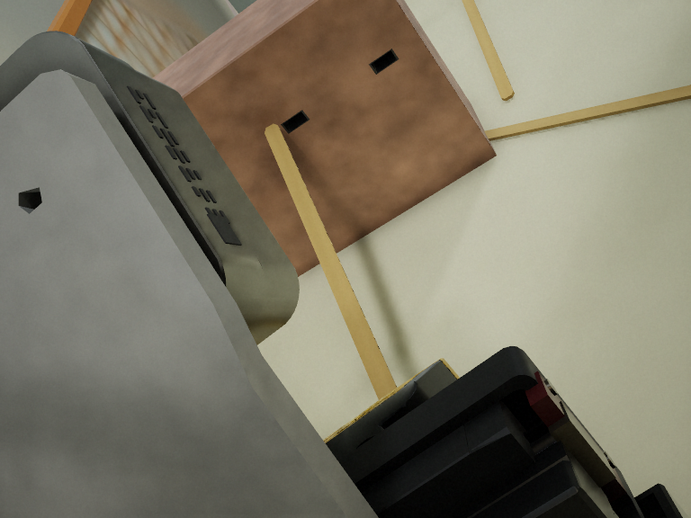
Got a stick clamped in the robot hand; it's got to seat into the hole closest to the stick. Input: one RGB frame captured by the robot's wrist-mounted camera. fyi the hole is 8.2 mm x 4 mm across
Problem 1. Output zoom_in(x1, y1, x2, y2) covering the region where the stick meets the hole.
zoom_in(210, 80, 350, 220)
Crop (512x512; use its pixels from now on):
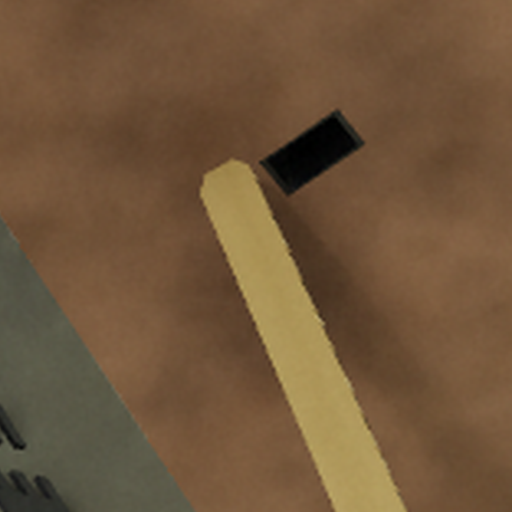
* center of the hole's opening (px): (312, 153)
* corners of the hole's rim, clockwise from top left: (266, 160), (334, 114), (358, 145), (291, 190)
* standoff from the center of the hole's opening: 2 mm
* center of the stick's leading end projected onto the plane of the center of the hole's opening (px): (221, 160)
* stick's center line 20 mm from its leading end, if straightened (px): (222, 267)
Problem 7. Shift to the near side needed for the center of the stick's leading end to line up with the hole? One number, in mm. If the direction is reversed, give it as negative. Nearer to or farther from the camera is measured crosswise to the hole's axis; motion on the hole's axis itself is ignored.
1
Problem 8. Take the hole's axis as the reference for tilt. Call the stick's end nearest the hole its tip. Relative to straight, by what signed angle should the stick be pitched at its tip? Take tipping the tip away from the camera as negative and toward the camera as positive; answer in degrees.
-10°
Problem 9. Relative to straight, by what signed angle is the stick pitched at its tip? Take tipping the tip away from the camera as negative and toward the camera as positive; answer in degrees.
+10°
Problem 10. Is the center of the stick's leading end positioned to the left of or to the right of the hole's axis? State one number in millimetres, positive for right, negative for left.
-9
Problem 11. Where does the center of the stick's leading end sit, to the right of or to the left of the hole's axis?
left
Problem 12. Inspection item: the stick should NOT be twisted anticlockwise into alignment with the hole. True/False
False
